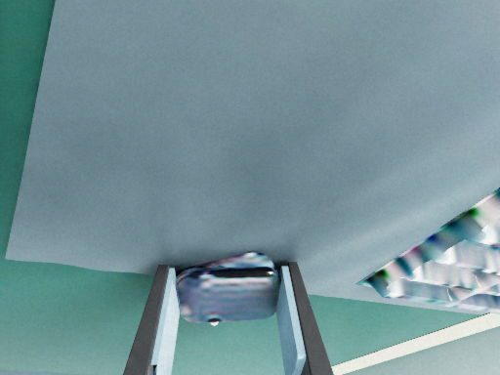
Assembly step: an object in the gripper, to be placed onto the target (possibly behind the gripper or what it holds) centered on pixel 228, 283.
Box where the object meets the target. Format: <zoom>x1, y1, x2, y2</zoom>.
<zoom>130, 175, 330, 375</zoom>
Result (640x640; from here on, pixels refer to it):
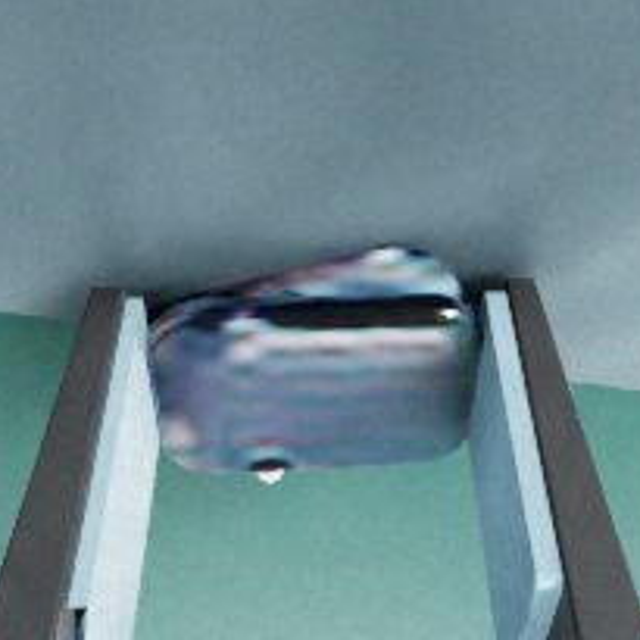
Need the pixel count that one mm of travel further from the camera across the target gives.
3.1
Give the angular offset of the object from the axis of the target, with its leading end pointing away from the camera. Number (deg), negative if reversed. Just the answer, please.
11
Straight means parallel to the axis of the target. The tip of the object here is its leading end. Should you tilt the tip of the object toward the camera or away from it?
toward
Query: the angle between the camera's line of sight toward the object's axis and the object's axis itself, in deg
55
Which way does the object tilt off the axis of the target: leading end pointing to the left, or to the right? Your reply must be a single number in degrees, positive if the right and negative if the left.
1
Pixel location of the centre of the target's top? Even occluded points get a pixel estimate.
(316, 346)
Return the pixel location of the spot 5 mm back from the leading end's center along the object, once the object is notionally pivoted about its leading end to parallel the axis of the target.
(317, 408)
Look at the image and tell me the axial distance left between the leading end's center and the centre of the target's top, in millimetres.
4.1
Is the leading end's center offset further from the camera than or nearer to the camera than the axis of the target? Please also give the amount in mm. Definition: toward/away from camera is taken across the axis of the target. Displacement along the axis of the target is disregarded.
0.2 mm further
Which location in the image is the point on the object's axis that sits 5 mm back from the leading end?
(317, 405)
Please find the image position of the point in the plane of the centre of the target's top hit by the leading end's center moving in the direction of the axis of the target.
(316, 347)
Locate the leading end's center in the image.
(316, 374)
